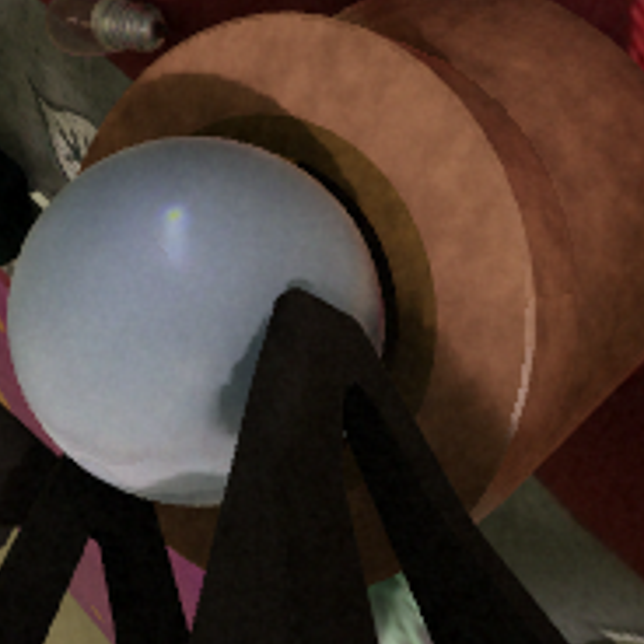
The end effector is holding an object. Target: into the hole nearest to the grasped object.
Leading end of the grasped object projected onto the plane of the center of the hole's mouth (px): x=274, y=313

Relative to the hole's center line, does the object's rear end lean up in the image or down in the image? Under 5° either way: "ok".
ok
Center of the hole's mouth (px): x=250, y=317
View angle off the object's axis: 37°
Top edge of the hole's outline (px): x=232, y=151
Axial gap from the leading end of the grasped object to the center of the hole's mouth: 10.0 mm
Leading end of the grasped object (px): x=241, y=317

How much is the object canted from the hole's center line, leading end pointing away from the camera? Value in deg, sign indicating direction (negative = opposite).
0
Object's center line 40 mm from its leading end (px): x=71, y=341
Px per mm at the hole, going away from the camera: 4.2

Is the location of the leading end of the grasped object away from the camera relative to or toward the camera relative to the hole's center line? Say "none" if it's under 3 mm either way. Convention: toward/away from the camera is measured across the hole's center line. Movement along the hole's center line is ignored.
Toward

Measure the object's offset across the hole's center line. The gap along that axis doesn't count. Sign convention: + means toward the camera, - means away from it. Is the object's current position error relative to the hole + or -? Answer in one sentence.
The error is +.
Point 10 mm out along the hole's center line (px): x=217, y=321
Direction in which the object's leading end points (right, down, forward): [0.58, -0.16, 0.80]
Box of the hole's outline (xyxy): [130, 153, 397, 475]
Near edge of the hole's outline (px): x=397, y=302
